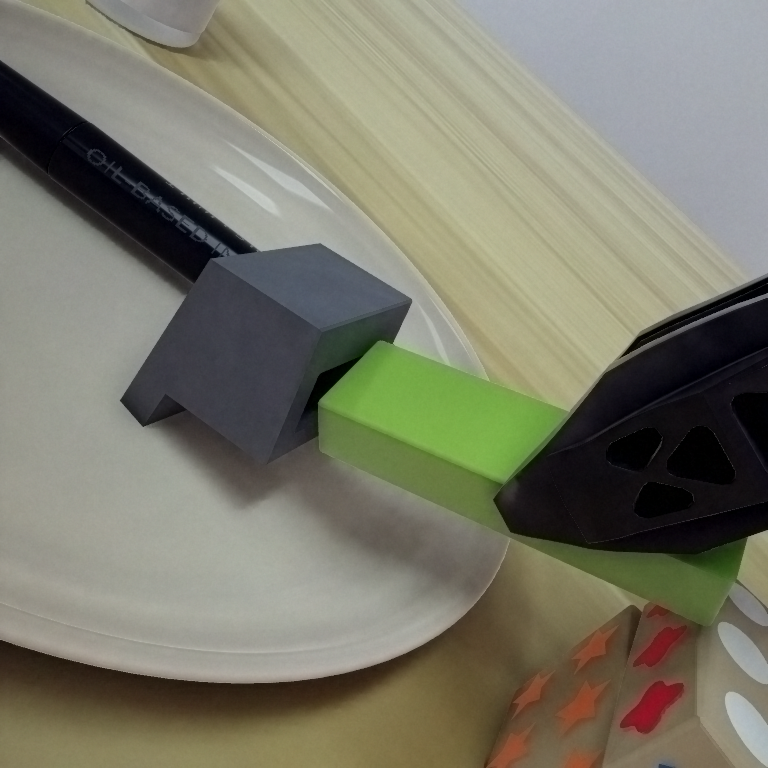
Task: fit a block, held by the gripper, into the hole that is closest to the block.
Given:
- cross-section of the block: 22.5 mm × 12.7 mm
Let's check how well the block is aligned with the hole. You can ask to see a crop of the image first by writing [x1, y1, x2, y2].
[220, 240, 520, 540]
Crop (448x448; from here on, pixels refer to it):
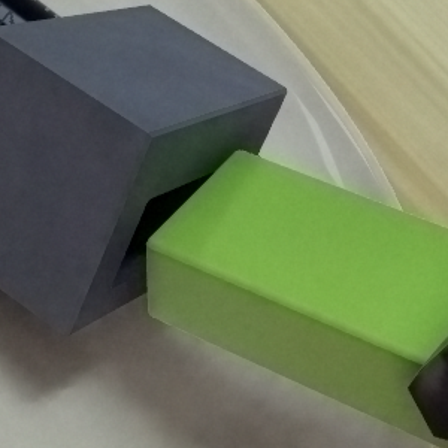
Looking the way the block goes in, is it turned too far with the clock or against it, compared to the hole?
Against it
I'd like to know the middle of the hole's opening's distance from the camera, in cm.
14.9 cm
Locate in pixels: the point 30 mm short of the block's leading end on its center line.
[404, 317]
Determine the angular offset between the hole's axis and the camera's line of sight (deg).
71 degrees
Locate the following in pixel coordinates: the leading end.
[192, 229]
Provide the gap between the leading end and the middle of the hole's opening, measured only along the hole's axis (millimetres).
2.2 mm
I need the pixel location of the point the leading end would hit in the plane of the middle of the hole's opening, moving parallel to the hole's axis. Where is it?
[179, 220]
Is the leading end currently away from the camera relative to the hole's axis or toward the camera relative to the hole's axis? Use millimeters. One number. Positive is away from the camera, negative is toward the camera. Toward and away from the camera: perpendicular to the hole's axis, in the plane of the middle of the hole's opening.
0.2
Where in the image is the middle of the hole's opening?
[176, 222]
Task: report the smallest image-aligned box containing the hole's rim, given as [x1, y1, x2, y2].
[109, 161, 237, 290]
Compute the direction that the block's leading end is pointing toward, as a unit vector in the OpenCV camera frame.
[-0.86, -0.35, 0.36]
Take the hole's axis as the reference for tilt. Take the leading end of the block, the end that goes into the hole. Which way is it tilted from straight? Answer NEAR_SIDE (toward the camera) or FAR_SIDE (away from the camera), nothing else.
FAR_SIDE
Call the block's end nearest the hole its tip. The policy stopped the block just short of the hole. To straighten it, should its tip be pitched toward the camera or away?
Its tip should be pitched toward the camera.
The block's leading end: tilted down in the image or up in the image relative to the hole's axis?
Down
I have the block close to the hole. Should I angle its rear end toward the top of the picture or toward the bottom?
Bottom
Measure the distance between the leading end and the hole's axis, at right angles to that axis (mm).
0.5 mm
